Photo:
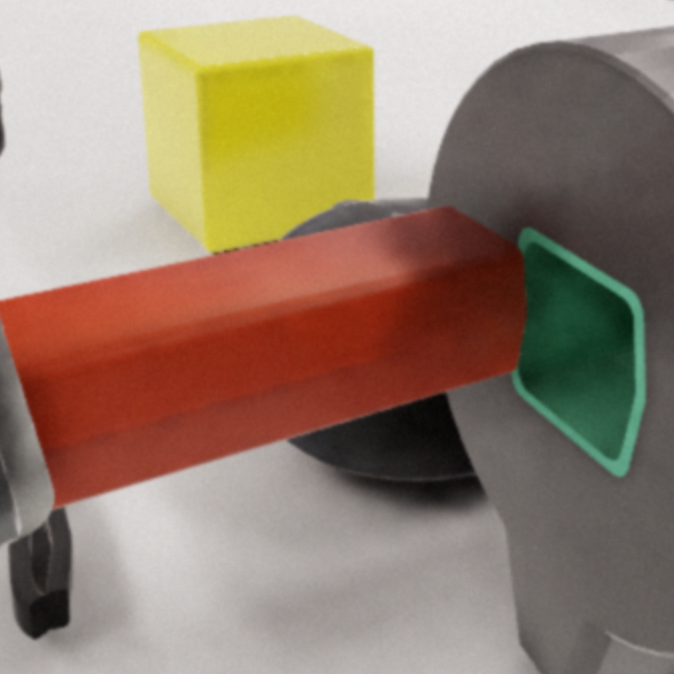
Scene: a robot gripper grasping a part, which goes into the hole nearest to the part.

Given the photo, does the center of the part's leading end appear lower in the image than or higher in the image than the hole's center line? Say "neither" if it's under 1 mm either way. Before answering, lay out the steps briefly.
Leading end at [481, 286], hole at [571, 348]
Gap along the axis ≈ 4.9 mm
Pushed straight in, it lands at [513, 278]
Its miss has a component of 81.4 px up in the image
Scale that way ≈ 8.08 px/mm
Offset = 81.4 / 8.08 = 10.1 mm
Answer: higher

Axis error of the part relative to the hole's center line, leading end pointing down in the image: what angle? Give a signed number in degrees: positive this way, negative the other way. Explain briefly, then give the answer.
Leading end at [481, 286]
50 mm back along its center line: [91, 385]
If it were straight, that would be at [85, 378]
The difference has a component of 8.7 px down in the image
At about 9.42 px/mm, that's 8.7 / 9.42 = 0.9 mm
Its tail end leans asin(0.9 / 50) = 1° that way, so its leading end points up in the image
Answer: -1

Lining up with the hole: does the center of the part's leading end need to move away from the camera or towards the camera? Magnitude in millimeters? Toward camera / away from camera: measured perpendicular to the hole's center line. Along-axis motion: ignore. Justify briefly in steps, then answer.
Leading end at [481, 286], hole at [571, 348]
Gap along the axis ≈ 4.9 mm
Pushed straight in, it lands at [513, 278]
Its miss has a component of 37.8 px away from the camera
Scale that way ≈ 4.27 px/mm
Offset = 37.8 / 4.27 = 8.9 mm
Answer: towards, 8.9 mm

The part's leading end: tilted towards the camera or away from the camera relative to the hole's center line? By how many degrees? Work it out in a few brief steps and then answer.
Leading end at [481, 286]
50 mm back along its center line: [91, 385]
If it were straight, that would be at [85, 378]
The difference has a component of 3.5 px towards the camera
At about 1.69 px/mm, that's 3.5 / 1.69 = 2.1 mm
Its tail end leans asin(2.1 / 50) = 2° that way, so its leading end points away from the camera
Answer: away, 2°
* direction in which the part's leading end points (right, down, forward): [0.86, -0.17, 0.48]
